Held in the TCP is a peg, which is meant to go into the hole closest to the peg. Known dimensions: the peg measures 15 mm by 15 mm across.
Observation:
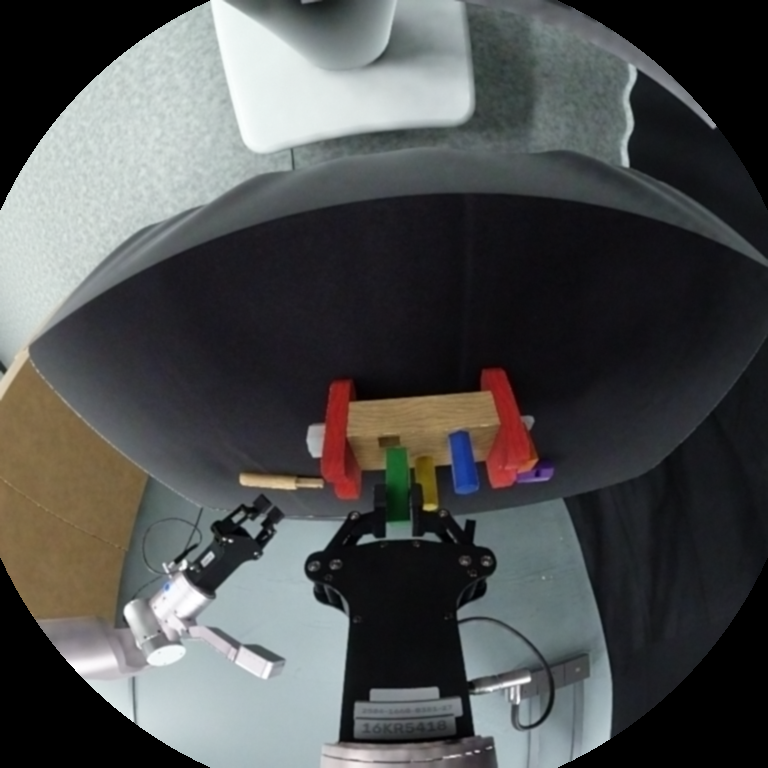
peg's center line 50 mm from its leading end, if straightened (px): (399, 518)
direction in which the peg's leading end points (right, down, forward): [-0.01, -0.76, 0.65]
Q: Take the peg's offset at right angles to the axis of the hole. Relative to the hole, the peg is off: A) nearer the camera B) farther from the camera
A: B
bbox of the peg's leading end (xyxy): [385, 446, 408, 457]
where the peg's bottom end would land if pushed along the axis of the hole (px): (397, 446)
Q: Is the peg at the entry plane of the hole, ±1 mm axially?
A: no
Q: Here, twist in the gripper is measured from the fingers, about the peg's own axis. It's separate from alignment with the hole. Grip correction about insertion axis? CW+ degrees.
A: +9°
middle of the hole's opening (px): (389, 442)
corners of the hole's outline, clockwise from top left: (377, 437), (399, 436), (401, 446), (380, 448)
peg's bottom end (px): (397, 451)
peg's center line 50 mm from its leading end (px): (399, 518)
